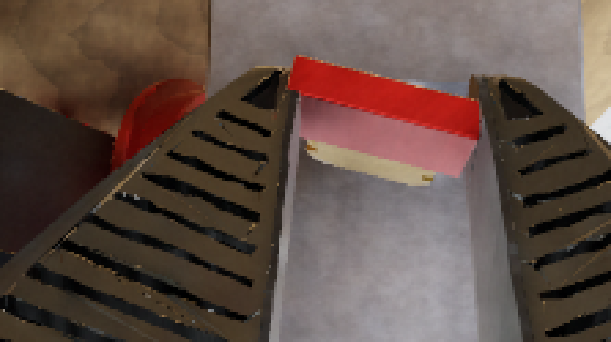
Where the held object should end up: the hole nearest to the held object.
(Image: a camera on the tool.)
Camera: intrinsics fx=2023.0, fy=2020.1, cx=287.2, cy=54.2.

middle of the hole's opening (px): [384, 105]
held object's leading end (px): [369, 162]
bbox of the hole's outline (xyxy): [294, 80, 475, 130]
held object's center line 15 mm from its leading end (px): [378, 129]
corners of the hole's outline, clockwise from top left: [294, 80], [474, 81], [475, 130], [294, 129]
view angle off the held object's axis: 11.1°
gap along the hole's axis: 10 mm
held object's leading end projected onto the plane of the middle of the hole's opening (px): [367, 189]

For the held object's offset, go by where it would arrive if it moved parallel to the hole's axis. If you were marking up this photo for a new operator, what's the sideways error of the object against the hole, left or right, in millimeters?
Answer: Left, 1 mm

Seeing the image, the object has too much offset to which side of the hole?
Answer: The left

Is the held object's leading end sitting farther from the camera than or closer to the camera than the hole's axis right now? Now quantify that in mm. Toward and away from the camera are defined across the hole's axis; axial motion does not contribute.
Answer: 9 mm closer

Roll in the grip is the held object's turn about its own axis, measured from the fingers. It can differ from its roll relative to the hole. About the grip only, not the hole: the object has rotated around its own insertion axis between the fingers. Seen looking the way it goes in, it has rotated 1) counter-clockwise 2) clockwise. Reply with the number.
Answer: 2

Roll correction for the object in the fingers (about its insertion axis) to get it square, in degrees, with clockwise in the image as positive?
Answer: -12.5°

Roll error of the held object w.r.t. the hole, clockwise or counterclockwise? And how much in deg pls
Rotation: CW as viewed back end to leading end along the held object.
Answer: 13.9° clockwise

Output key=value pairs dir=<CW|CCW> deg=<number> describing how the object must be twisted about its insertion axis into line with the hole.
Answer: dir=CCW deg=13.9

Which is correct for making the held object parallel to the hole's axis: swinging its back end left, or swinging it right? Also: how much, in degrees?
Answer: 2.2° left

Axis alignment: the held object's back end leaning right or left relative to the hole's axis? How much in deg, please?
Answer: 2.2° right

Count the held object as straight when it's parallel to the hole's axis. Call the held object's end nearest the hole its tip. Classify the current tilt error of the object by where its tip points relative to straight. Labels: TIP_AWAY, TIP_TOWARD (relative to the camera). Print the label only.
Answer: TIP_AWAY
